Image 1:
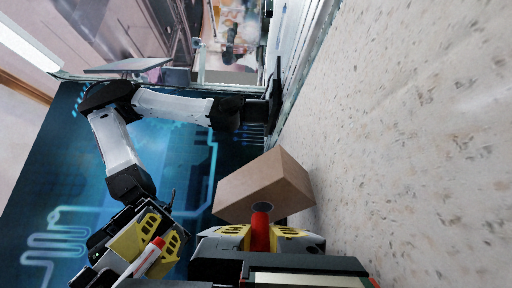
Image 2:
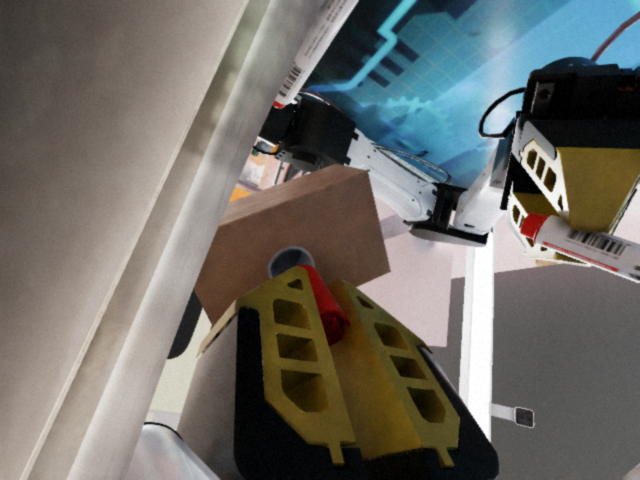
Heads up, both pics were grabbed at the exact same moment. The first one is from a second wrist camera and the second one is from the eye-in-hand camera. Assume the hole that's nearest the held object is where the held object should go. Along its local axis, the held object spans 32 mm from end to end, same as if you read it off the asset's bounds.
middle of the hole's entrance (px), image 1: (262, 207)
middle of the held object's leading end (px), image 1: (260, 217)
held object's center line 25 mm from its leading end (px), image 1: (259, 245)
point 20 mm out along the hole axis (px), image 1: (262, 228)
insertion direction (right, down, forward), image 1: [0.01, -0.64, 0.77]
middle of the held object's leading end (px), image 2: (301, 281)
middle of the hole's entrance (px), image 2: (291, 268)
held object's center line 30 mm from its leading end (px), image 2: (323, 326)
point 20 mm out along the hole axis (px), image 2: (304, 288)
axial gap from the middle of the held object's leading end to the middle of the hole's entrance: 10.1 mm
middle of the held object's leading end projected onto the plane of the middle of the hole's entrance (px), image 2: (295, 271)
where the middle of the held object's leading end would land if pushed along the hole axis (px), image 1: (260, 206)

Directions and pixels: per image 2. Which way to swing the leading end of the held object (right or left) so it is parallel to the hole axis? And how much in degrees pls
left, 0.7°

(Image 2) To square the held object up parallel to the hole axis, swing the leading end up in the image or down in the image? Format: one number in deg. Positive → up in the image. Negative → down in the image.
-5.5

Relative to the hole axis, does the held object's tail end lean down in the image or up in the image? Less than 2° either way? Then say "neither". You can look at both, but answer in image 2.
down

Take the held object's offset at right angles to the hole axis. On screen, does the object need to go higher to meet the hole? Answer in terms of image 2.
Yes

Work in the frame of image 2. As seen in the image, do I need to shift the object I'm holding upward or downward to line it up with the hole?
upward

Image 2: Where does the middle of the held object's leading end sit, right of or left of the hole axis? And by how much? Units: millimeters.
right, 1.4 mm

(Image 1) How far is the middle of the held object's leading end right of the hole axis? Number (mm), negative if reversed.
-2.0

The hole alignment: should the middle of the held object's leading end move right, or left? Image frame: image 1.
right

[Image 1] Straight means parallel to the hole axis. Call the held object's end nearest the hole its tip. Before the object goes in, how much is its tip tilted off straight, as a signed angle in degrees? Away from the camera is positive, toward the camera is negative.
+5.3°
